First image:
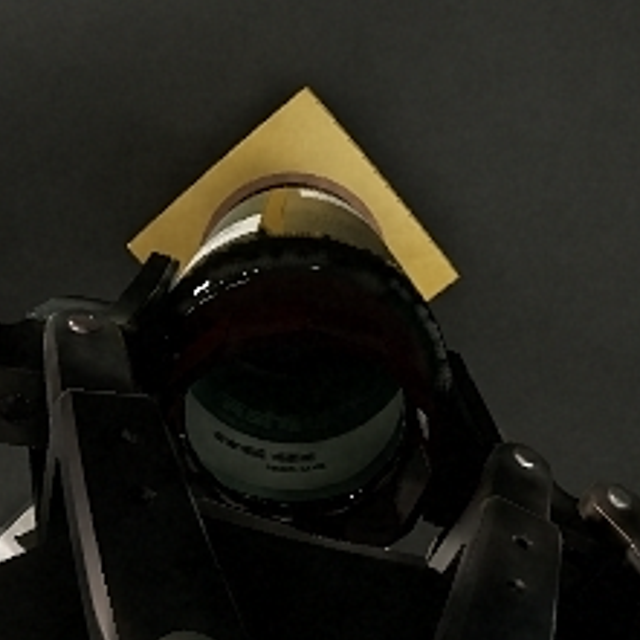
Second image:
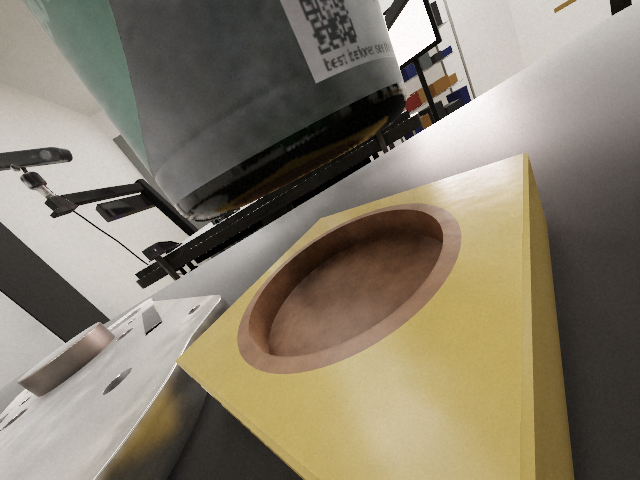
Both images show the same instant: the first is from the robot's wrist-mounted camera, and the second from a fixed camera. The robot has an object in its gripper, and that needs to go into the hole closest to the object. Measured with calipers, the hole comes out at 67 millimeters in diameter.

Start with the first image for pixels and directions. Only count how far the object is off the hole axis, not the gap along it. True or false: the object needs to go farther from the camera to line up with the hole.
True
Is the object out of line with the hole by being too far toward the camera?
Yes
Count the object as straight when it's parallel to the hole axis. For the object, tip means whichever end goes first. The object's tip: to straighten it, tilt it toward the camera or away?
Toward, by 4.0°.
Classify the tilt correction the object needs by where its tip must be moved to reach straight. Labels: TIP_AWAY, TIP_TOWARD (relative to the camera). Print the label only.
TIP_TOWARD
